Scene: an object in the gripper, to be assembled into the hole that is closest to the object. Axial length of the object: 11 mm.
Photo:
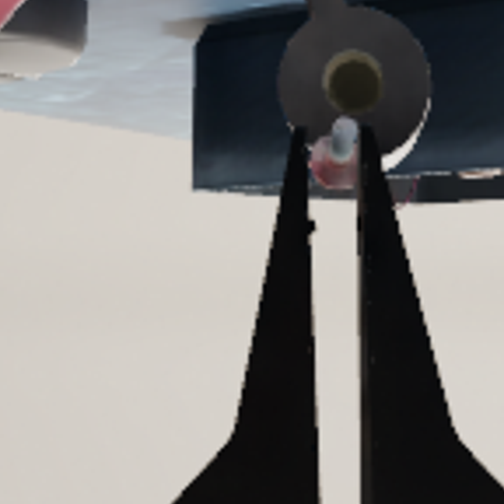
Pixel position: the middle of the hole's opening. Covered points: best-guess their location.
[353, 82]
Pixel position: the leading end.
[335, 167]
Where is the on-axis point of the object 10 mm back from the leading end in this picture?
[344, 131]
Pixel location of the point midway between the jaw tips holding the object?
[338, 110]
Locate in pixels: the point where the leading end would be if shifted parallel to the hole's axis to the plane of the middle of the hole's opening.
[336, 168]
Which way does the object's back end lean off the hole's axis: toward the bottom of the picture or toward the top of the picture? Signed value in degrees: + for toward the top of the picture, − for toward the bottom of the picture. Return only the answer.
18
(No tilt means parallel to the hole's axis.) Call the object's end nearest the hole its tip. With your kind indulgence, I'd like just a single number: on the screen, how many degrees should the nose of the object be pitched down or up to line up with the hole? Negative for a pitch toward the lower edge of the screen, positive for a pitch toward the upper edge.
+18°
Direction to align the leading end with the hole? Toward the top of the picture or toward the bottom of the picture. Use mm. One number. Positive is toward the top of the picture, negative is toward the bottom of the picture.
9.3
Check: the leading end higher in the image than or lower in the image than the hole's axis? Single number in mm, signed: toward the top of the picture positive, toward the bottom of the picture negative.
-9.3
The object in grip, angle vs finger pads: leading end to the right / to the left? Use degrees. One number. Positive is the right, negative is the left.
-3
